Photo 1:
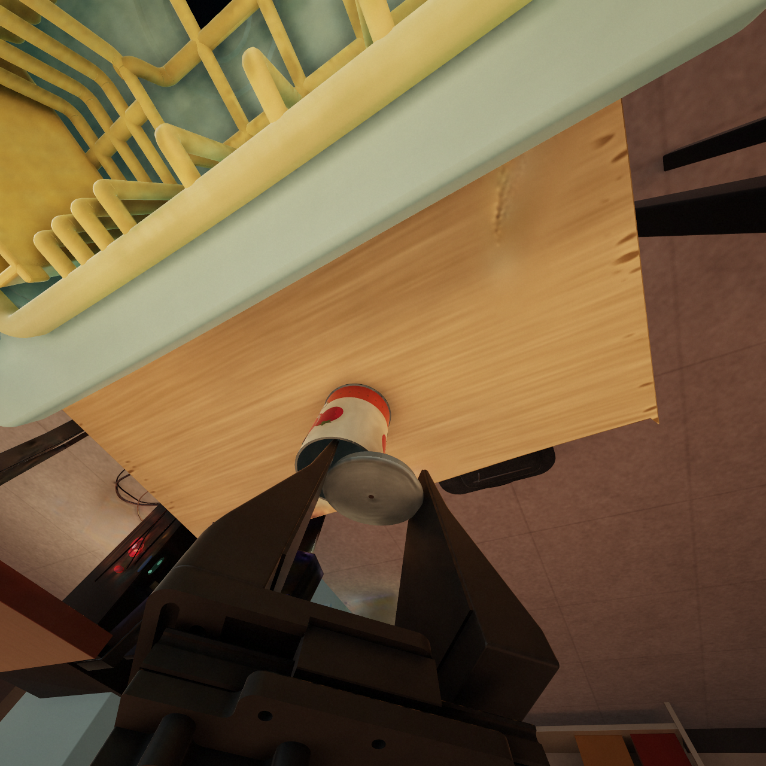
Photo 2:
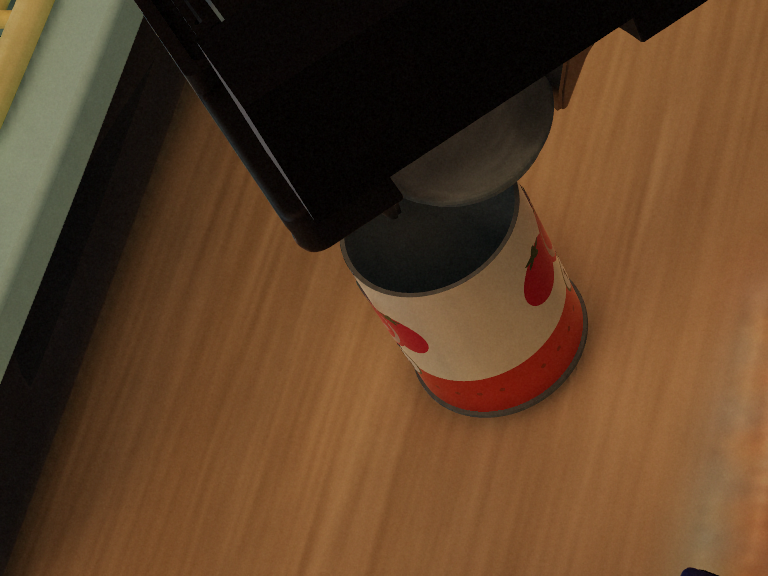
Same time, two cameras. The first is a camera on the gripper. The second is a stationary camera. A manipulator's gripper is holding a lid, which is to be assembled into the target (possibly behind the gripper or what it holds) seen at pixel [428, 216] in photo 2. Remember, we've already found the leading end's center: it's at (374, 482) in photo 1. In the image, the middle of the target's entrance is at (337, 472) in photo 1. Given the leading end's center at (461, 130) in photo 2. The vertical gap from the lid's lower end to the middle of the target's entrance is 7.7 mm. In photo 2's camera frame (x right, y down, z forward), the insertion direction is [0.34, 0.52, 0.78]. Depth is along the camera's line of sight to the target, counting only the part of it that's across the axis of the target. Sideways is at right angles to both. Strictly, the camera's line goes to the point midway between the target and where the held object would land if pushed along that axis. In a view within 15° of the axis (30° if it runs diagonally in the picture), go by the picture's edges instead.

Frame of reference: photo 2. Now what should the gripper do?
Swing the lid's rear end 6 degrees away from the camera, pivoting on its leading end. Shift the lid 16.5 mm left and 11.1 mm toward the camera. Then push it straight in.
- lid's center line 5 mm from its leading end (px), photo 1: (372, 491)
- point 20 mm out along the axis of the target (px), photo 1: (326, 504)
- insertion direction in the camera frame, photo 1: [0.10, -0.44, 0.89]
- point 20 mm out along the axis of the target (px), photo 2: (399, 167)
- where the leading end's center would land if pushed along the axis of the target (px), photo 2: (472, 149)
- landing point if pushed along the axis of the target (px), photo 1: (376, 471)
